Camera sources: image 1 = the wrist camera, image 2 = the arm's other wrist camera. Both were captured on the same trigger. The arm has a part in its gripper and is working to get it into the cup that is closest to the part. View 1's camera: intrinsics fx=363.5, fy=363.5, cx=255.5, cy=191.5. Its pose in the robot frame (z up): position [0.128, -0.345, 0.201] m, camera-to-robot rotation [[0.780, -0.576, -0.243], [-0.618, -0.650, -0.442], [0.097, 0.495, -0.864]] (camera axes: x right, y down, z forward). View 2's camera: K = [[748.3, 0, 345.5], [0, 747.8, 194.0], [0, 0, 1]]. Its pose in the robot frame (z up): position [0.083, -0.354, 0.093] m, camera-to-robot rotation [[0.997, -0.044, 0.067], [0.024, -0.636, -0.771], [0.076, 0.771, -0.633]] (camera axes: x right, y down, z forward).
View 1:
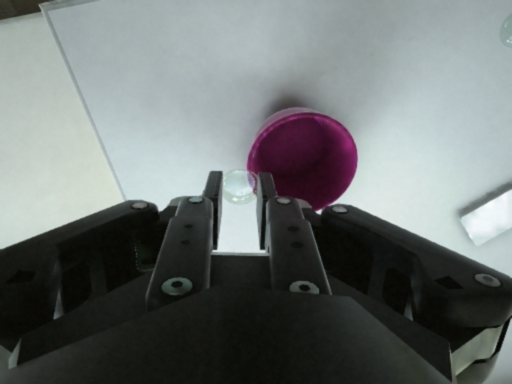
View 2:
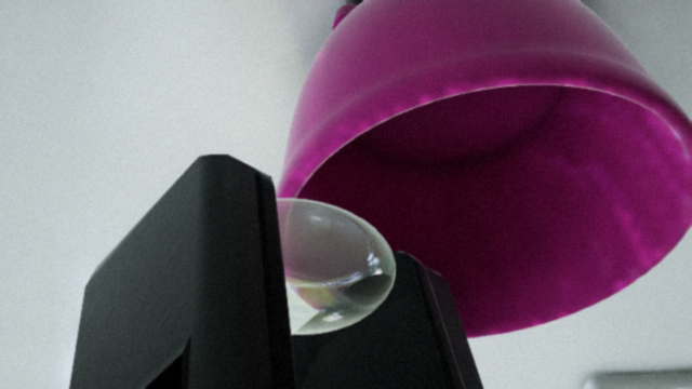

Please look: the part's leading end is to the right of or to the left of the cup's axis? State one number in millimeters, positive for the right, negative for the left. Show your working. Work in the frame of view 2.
Leading end at (295, 245), cup at (486, 236)
Gap along the axis ≈ 15.5 mm
Pushed straight in, it lands at (291, 131)
Its miss has a component of 174.8 px to the left
Scale that way ≈ 8.14 px/mm
Offset = 174.8 / 8.14 = 21.5 mm
Answer: -21.5
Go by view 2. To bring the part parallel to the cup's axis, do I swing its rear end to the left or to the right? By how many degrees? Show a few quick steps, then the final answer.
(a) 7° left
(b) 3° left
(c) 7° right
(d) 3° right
Leading end at (295, 245)
10 mm back along its center line: (286, 338)
If it were straight, that would be at (299, 336)
The difference has a component of 13.2 px to the left
At about 11.08 px/mm, that's 13.2 / 11.08 = 1.2 mm
Its rear end leans asin(1.2 / 10) = 7° that way, so its leading end points to the right
Answer: c
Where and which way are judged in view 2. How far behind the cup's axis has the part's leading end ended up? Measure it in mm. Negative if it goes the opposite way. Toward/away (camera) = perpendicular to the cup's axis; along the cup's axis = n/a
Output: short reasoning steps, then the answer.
View 2: leading end at (295, 245), cup at (486, 236)
View 1: leading end at (239, 183), cup at (302, 168)
Let g be the gap along the axis, d the offset away from view 2's camera, and s the offset to the right in view 2
s ≈ -21.5 mm
In view 2 it looks -3.2 mm out along the axis: 0.83 g + 0.56 d + 0.07 s = -3.2
In view 1 it looks -6.2 mm out along the axis: 0.49 g + 0.81 d - 0.33 s = -6.2
Solving: g = 15.3 mm, d = -25.6 mm
Answer: -25.6
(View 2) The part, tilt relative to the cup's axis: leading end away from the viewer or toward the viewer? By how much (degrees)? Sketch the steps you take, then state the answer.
Leading end at (295, 245)
10 mm back along its center line: (286, 338)
If it were straight, that would be at (299, 336)
The difference has a component of 1.0 px away from the viewer
At about 5.75 px/mm, that's 1.0 / 5.75 = 0.2 mm
Its rear end leans asin(0.2 / 10) = 1° that way, so its leading end points toward the viewer
Answer: toward, 1°
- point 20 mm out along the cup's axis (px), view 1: (311, 186)
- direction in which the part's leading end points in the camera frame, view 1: [-0.03, -0.58, 0.81]
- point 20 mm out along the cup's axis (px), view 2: (519, 372)
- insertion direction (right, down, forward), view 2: [-0.08, -0.77, 0.63]
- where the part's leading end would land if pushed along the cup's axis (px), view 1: (238, 169)
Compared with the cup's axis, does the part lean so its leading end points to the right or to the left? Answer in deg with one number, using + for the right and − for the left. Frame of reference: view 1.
5
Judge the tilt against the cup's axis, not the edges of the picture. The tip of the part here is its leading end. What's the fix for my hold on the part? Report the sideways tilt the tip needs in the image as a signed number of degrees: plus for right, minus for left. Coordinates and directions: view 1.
-5°
